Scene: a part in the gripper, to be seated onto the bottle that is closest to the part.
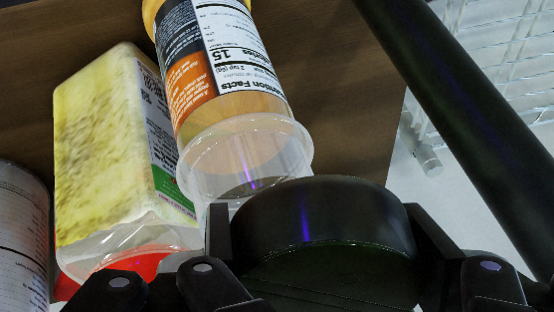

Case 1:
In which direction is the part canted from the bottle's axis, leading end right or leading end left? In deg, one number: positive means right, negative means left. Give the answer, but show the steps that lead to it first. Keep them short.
Leading end at (316, 232)
20 mm back along its center line: (325, 291)
If it were straight, that would be at (339, 291)
The difference has a component of 13.6 px left
At about 3.53 px/mm, that's 13.6 / 3.53 = 3.9 mm
Its back end leans asin(3.9 / 20) = 11° that way, so its leading end points right
Answer: 11
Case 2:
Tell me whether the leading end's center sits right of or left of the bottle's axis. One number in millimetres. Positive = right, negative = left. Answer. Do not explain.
15.1
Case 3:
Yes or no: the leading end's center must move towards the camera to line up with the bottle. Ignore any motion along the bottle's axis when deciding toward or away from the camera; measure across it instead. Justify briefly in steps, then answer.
Leading end at (316, 232), bottle at (248, 172)
Gap along the axis ≈ 42.0 mm
Pushed straight on, it lands at (278, 134)
Its miss has a component of 25.2 px towards the camera
Scale that way ≈ 1.66 px/mm
Offset = 25.2 / 1.66 = 15.2 mm
Answer: no
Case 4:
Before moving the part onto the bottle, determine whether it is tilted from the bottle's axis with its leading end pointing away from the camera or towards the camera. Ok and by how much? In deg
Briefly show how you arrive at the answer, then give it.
If it were straight, the part would be seen about 62° from end-on
It's seen about 56° from end-on
Its back end leans 62 - 56 = 6° towards the camera, so its leading end points away from the camera
Answer: away, 6°
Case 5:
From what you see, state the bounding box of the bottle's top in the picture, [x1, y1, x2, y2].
[182, 124, 312, 212]
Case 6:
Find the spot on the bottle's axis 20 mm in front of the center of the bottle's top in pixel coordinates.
(261, 214)
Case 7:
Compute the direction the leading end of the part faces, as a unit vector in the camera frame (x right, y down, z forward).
[-0.02, -0.73, 0.68]
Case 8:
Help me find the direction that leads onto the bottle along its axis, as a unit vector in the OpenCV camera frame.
[-0.23, -0.75, 0.62]
